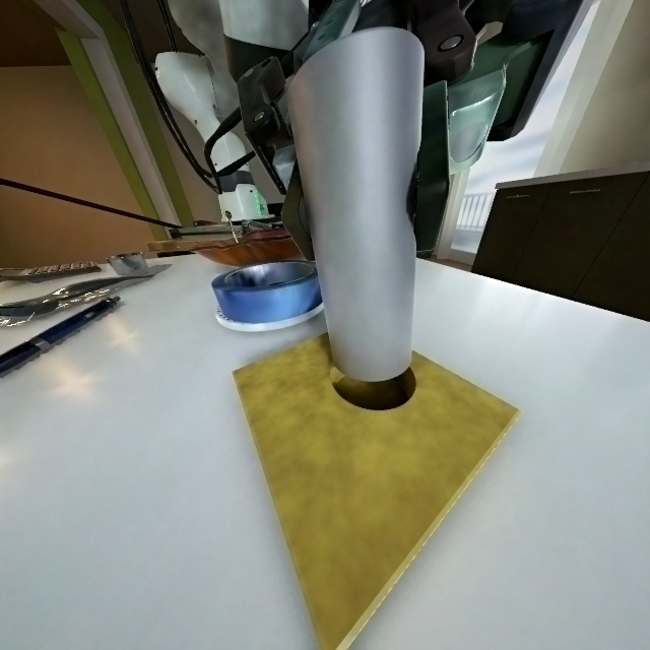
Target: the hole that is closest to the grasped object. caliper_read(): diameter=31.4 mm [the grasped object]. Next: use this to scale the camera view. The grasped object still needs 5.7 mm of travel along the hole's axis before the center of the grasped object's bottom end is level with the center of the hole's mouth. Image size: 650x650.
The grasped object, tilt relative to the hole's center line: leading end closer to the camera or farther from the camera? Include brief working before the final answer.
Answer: If it were straight, the grasped object would be seen about 51° from end-on
It's seen about 54° from end-on
Its upper end leans 54 - 51 = 3° farther from the camera, so its leading end points closer to the camera
So: Closer
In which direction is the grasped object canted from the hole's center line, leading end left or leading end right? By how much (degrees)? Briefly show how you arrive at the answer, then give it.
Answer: Leading end at [370, 354]
50 mm back along its center line: [360, 220]
If it were straight, that would be at [379, 218]
The difference has a component of 19.0 px left
At about 3.48 px/mm, that's 19.0 / 3.48 = 5.5 mm
Its upper end leans asin(5.5 / 50) = 6° that way, so its leading end points right
So: Right, 6 degrees
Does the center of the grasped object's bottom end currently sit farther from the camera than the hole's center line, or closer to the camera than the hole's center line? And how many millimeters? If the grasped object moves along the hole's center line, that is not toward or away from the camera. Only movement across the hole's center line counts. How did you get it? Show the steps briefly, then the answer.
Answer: Leading end at [370, 354], hole at [371, 373]
Gap along the axis ≈ 5.7 mm
Pushed straight in, it lands at [369, 364]
Its miss has a component of 8.6 px farther from the camera
Scale that way ≈ 1.66 px/mm
Offset = 8.6 / 1.66 = 5.2 mm
So: Farther, 5.2 mm
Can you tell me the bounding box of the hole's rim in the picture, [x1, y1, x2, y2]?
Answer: [330, 348, 415, 410]
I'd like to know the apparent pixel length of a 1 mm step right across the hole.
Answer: 2.5
